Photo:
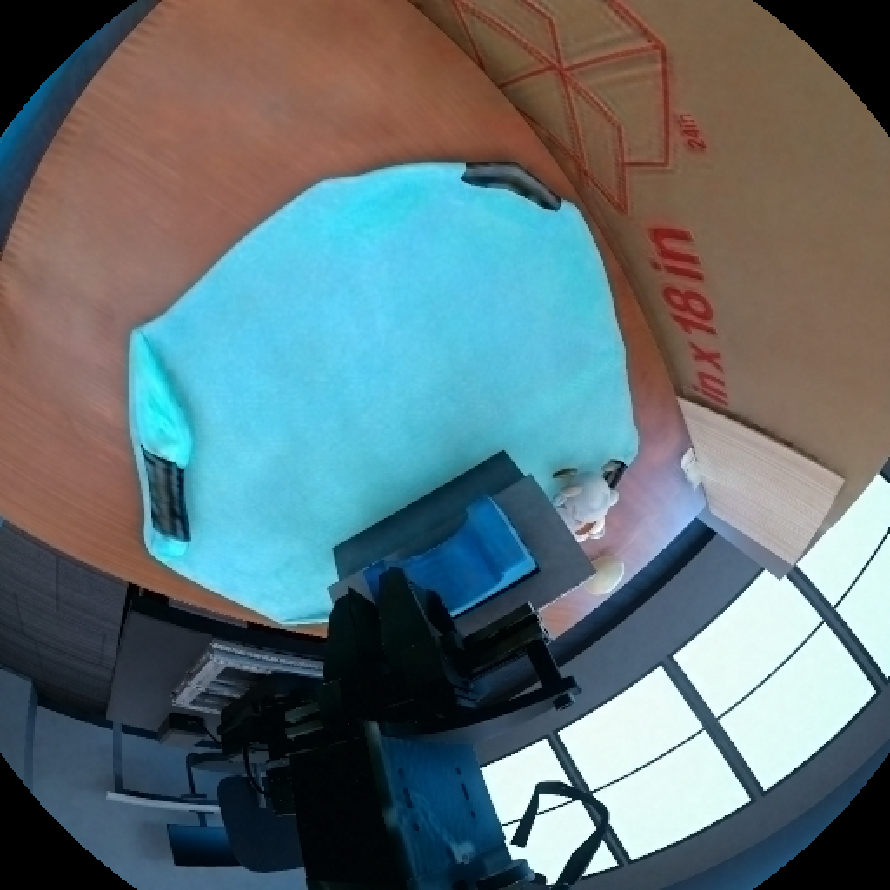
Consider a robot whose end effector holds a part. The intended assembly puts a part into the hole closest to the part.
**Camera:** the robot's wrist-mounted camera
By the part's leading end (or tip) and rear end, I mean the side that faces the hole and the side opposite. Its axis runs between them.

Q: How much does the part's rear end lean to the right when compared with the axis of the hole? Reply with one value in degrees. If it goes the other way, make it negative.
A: -6.1
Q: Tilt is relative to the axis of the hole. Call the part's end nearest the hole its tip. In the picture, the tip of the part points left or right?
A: right
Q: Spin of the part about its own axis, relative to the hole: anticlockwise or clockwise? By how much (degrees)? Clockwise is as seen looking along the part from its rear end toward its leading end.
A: 0.1° anticlockwise
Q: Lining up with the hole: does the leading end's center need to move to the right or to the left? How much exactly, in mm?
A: 0.1 mm left
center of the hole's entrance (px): (464, 575)
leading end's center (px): (462, 574)
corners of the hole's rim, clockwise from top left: (392, 577), (506, 513), (541, 570), (420, 636)
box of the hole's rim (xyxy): [392, 513, 541, 636]
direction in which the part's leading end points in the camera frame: [0.34, 0.42, 0.84]
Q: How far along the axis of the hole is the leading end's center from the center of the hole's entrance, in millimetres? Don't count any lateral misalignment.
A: Hard to tell when looking along the axis: probably 0 to 18 mm. A look from the side would settle it.
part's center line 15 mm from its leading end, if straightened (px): (455, 569)
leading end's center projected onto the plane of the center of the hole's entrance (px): (464, 576)
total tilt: 6.3°
